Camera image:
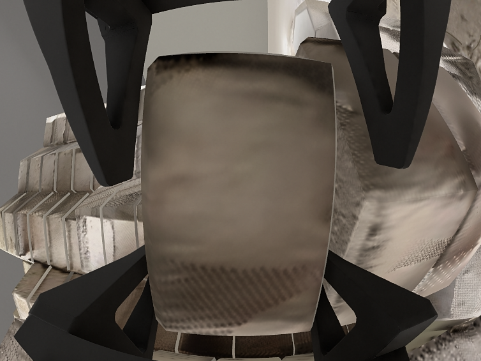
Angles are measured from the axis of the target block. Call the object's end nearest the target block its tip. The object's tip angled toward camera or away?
away
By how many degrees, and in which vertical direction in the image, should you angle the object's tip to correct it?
4° up
